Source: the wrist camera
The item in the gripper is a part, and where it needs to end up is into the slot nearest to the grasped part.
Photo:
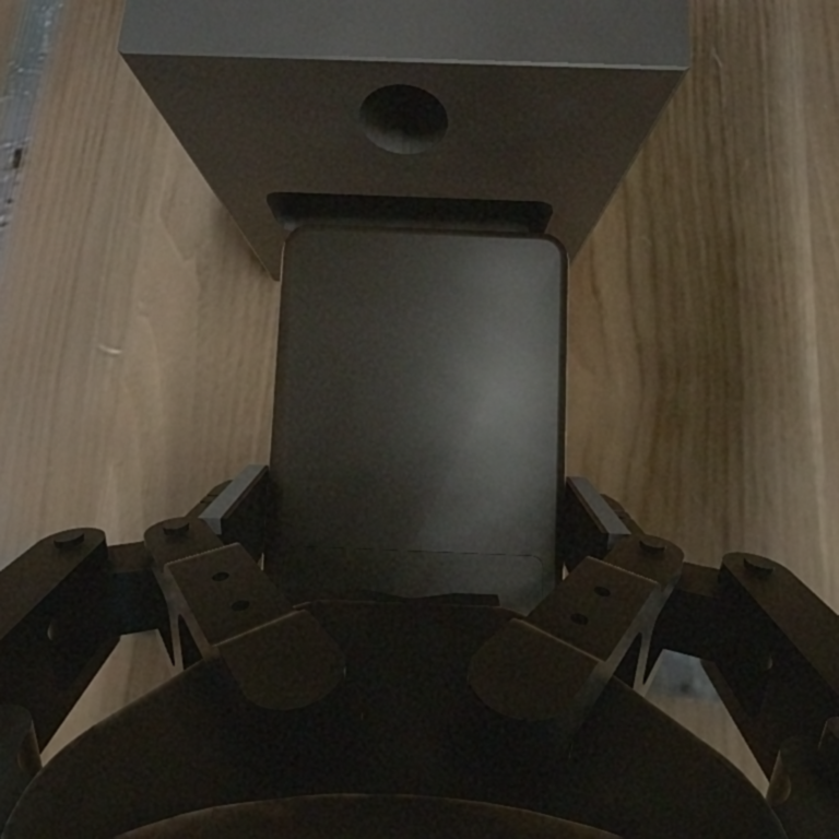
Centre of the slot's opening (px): [409, 217]
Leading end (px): [426, 235]
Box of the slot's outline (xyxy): [260, 191, 557, 241]
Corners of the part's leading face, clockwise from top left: [295, 218], [558, 229], [545, 251], [307, 241]
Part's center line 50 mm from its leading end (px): [420, 398]
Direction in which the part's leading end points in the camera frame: [0.04, -1.00, 0.08]
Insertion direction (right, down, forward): [0.05, -0.98, 0.18]
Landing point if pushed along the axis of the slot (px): [428, 206]
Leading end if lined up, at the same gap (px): [407, 246]
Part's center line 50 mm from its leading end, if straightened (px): [418, 395]
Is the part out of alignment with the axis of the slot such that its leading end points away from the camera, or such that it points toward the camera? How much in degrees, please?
Toward, 6°
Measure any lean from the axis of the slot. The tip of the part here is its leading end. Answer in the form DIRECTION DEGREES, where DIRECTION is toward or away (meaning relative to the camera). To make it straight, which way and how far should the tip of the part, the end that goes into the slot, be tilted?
away 6
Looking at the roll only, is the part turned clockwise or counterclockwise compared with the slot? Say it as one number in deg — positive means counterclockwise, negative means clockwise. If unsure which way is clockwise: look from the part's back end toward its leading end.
-1
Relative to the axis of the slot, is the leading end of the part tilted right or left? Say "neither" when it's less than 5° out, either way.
neither
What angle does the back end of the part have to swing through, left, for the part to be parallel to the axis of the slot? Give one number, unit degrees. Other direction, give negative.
1
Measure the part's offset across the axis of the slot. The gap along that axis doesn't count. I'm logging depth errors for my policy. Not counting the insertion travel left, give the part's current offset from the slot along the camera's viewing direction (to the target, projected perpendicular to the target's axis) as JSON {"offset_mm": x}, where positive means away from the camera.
{"offset_mm": -6.8}
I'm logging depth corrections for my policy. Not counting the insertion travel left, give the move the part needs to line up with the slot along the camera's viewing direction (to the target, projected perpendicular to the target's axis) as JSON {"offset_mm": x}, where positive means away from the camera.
{"offset_mm": 6.8}
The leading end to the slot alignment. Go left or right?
Left
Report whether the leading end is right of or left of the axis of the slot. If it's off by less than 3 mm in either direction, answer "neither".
Right
